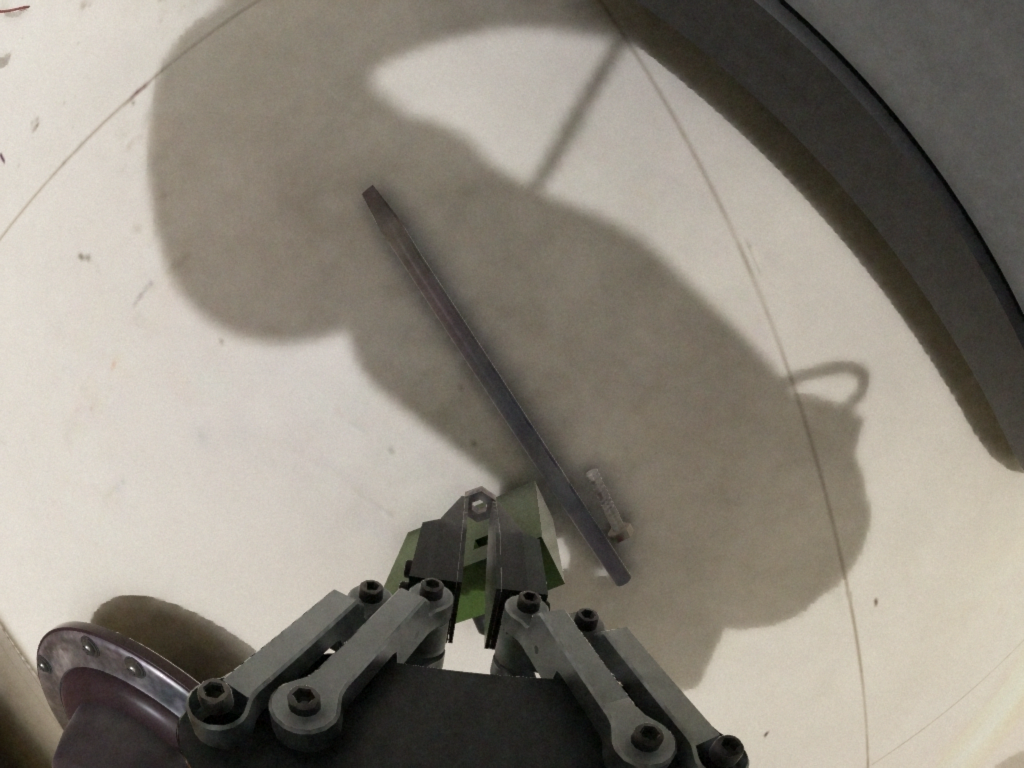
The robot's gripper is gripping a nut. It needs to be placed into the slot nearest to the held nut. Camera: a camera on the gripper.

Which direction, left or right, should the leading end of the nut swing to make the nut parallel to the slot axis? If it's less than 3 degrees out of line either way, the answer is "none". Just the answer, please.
none
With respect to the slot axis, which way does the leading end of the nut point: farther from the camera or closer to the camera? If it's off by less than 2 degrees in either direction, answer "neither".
farther
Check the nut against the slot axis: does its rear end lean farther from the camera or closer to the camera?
closer
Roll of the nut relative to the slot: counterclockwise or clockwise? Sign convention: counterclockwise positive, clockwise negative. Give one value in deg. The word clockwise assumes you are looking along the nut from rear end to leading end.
-0.5
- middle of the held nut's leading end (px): (485, 516)
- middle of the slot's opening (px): (494, 536)
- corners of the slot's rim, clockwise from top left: (474, 539), (515, 523), (516, 533), (473, 549)
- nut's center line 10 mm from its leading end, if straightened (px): (473, 492)
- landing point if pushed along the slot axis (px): (496, 538)
